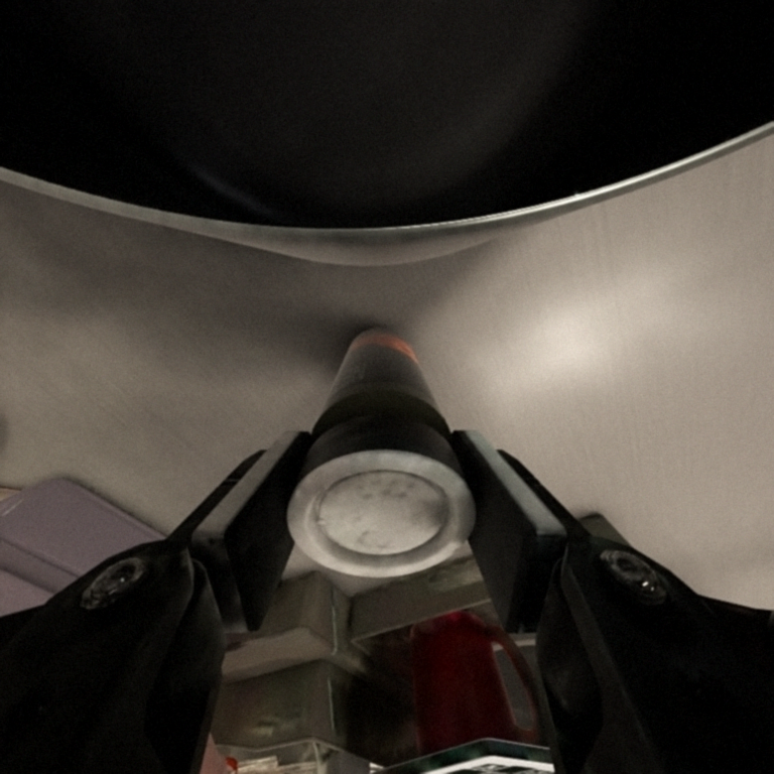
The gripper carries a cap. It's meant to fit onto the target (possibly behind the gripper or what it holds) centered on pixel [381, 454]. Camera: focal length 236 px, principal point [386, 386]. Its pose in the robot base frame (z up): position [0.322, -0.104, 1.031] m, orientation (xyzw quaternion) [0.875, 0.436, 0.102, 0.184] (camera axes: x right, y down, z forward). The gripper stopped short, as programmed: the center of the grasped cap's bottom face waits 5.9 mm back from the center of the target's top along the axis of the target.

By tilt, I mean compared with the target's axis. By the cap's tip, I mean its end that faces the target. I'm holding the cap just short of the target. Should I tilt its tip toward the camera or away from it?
Away from the camera.
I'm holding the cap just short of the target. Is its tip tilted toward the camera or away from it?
Toward the camera.
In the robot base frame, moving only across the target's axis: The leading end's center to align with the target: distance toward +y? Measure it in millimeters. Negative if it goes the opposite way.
+2
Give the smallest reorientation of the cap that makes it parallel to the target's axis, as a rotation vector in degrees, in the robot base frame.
[0, -2, 0]
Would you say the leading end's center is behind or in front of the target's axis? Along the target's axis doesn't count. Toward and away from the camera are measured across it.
behind
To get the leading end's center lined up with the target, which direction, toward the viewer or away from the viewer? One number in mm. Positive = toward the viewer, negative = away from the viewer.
+3
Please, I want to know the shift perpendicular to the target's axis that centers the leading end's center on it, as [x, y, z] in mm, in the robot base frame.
[-2.5, 2.0, 0.0]
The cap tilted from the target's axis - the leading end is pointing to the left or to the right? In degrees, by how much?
1 degree left
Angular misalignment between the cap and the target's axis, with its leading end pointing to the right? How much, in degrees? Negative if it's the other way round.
-1
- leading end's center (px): [381, 479]
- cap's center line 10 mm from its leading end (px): [381, 514]
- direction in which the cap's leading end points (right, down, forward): [-0.03, -0.44, 0.90]
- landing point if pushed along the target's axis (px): [381, 463]
